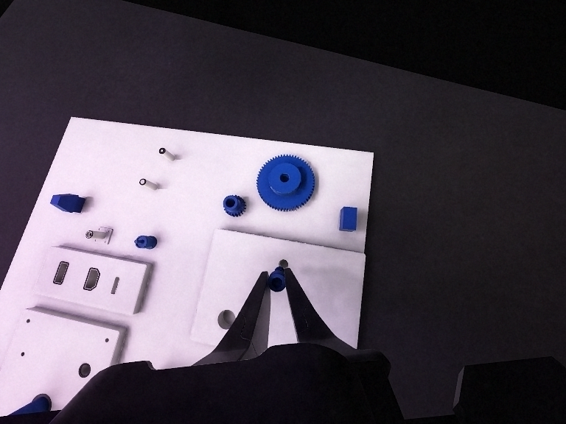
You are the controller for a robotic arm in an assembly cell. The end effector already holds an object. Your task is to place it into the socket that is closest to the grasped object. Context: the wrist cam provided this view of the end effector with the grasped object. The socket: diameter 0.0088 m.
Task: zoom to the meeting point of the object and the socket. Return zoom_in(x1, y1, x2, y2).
zoom_in(230, 230, 330, 330)
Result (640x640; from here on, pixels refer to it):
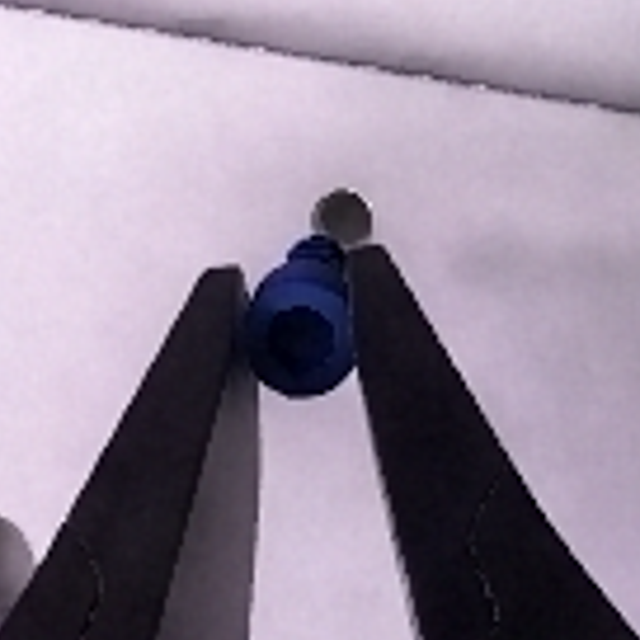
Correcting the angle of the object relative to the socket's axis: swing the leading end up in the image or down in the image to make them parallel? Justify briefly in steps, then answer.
Leading end at (317, 266)
20 mm back along its center line: (306, 314)
If it were straight, that would be at (301, 282)
The difference has a component of 33.1 px down in the image
At about 9.4 px/mm, that's 33.1 / 9.4 = 3.5 mm
Its rear end leans asin(3.5 / 20) = 10° that way, so its leading end points up in the image
Answer: Down
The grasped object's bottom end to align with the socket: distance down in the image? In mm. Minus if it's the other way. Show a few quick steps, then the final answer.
Leading end at (317, 266), socket at (341, 220)
Gap along the axis ≈ 31.0 mm
Pushed straight in, it lands at (335, 247)
Its miss has a component of 27.5 px down in the image
Scale that way ≈ 6.89 px/mm
Offset = 27.5 / 6.89 = 4.0 mm
Answer: -4.0
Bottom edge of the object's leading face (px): (317, 298)
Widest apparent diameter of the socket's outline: 62 px
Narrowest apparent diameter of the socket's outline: 59 px
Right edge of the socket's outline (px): (372, 220)
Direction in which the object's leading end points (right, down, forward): [0.04, 0.02, 1.00]
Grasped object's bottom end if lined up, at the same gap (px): (324, 233)
